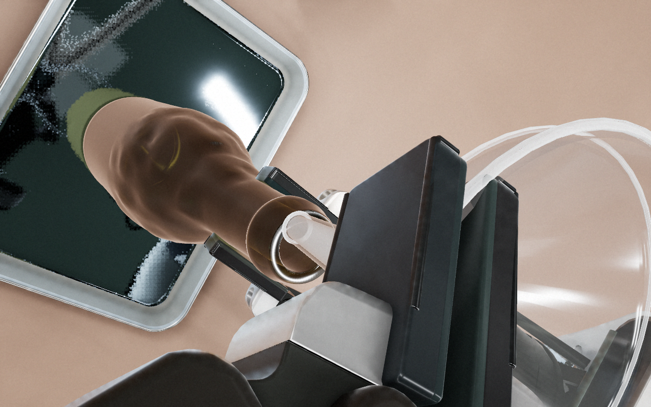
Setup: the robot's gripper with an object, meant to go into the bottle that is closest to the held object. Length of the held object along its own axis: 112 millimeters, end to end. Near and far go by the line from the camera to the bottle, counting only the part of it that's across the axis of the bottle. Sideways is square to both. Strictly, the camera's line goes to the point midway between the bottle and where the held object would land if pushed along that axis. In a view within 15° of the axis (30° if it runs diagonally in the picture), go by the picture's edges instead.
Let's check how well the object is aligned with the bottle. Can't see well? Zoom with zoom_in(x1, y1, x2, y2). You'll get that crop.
zoom_in(210, 150, 410, 350)
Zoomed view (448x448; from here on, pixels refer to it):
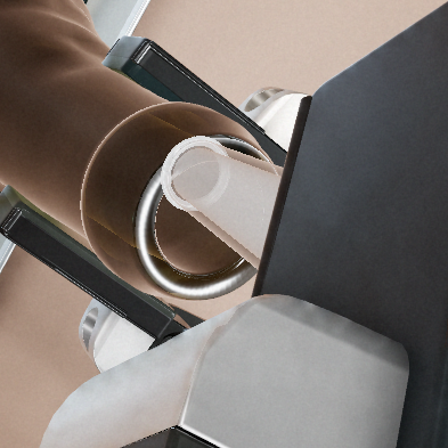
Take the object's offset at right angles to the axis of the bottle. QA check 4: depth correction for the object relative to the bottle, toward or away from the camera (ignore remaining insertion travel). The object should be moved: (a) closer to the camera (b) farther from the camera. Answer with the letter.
b
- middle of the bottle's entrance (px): (211, 219)
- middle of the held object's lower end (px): (193, 172)
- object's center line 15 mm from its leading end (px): (240, 198)
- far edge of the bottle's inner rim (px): (255, 244)
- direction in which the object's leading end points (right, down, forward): [-0.50, -0.23, 0.83]
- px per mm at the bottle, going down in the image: 6.1
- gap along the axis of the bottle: 0.21 cm
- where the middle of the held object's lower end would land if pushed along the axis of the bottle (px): (188, 169)
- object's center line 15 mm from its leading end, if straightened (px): (239, 197)
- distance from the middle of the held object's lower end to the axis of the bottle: 1.02 cm
